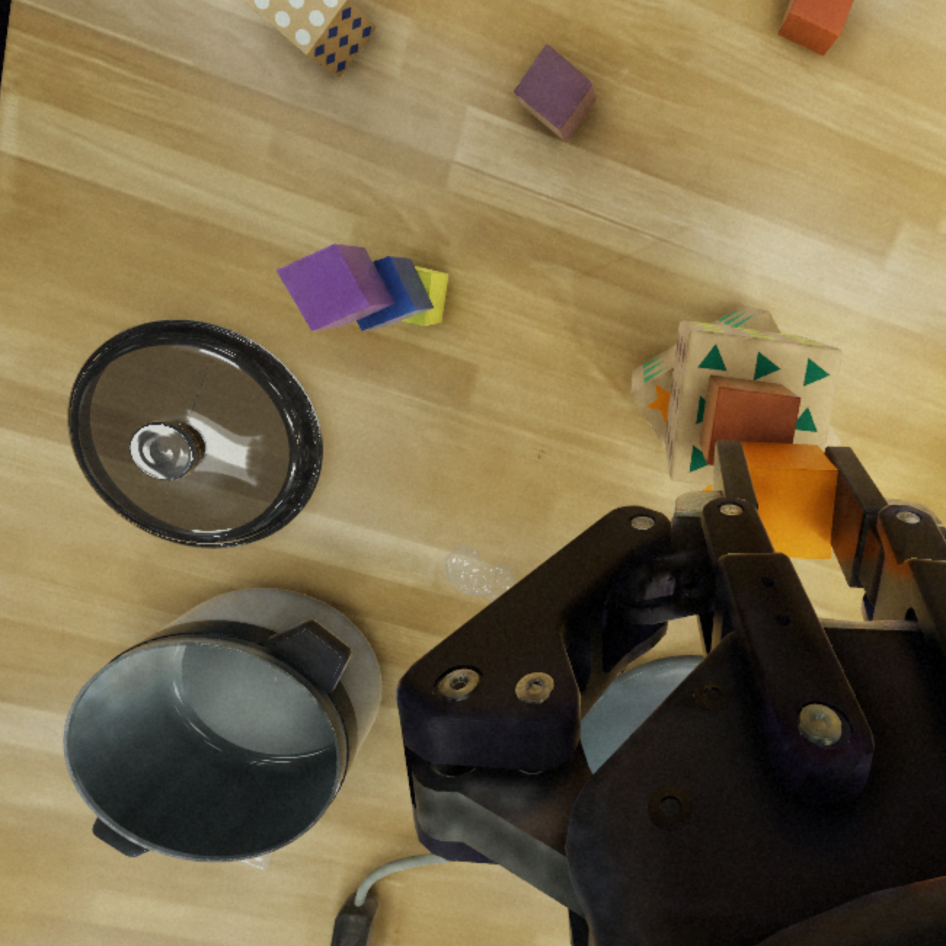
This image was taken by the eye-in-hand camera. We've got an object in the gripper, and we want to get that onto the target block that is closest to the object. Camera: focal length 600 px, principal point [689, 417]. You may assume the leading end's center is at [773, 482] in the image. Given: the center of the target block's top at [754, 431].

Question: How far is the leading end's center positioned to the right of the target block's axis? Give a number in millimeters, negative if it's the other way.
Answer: 5.7
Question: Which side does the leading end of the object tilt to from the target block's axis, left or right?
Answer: Right
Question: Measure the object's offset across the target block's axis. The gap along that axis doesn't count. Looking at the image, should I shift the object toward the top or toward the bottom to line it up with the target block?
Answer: Shift it toward the top of the image.
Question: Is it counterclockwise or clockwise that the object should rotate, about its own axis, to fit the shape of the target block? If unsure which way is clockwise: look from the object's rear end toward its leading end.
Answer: Clockwise
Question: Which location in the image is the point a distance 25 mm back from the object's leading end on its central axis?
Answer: [788, 513]
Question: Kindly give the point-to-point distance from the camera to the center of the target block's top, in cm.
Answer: 18.4 cm
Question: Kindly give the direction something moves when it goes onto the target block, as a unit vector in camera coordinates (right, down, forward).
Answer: [-0.08, -0.22, 0.97]
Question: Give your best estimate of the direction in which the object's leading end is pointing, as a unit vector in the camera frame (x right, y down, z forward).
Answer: [-0.02, -0.22, 0.97]
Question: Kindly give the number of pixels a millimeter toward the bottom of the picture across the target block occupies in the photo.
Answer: 3.2
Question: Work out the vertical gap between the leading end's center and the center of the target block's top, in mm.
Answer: 3.4 mm
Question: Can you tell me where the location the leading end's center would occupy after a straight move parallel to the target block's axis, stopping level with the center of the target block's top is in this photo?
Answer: [770, 479]
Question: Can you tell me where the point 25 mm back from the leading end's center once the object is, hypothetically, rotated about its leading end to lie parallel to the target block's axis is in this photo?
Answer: [793, 513]
